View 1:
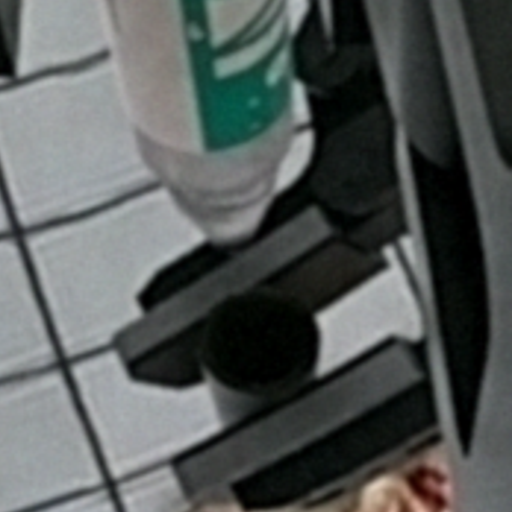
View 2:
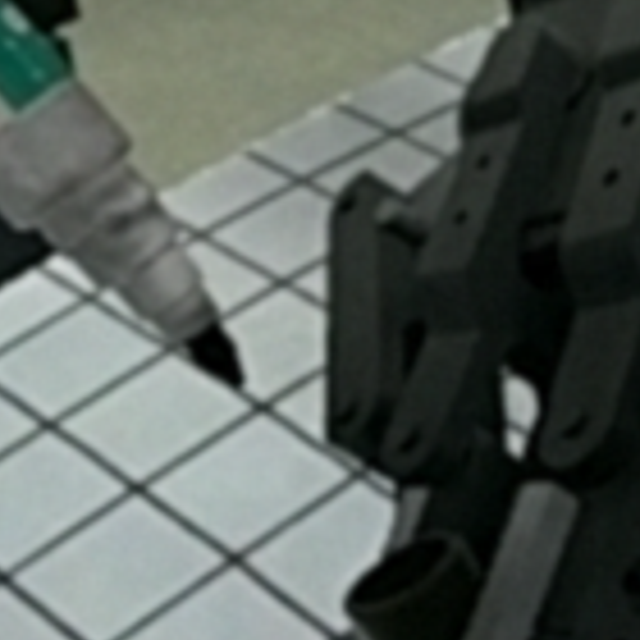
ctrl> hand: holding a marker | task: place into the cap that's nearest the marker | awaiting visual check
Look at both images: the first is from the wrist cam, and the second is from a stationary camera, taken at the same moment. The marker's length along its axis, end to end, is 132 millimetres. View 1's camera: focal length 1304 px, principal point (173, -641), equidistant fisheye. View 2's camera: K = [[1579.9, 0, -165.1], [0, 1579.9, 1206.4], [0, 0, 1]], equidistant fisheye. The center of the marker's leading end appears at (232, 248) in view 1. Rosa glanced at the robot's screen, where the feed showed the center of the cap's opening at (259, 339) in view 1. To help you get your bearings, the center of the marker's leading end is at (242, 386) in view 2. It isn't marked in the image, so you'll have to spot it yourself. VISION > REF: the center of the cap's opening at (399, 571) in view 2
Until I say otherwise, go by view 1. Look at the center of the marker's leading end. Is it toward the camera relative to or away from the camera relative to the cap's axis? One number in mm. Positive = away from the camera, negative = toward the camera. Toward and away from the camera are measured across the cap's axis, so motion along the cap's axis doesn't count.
+2

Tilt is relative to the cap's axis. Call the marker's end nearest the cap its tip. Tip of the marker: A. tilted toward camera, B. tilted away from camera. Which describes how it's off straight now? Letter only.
A

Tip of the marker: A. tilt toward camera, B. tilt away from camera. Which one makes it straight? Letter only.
B

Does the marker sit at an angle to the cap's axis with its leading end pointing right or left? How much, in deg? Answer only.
1 degree right

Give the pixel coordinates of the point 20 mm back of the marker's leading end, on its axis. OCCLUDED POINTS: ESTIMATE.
(220, 168)

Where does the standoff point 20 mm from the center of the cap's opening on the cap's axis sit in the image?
(254, 285)

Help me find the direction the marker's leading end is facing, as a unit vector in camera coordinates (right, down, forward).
[0.10, 0.90, 0.41]

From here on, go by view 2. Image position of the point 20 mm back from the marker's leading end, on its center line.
(123, 241)

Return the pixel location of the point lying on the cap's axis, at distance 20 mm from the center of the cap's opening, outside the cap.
(298, 426)

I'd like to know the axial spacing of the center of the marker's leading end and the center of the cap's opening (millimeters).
27

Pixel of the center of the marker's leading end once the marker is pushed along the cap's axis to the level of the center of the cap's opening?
(378, 578)

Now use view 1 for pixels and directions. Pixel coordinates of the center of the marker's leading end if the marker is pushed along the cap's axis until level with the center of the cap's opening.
(241, 325)
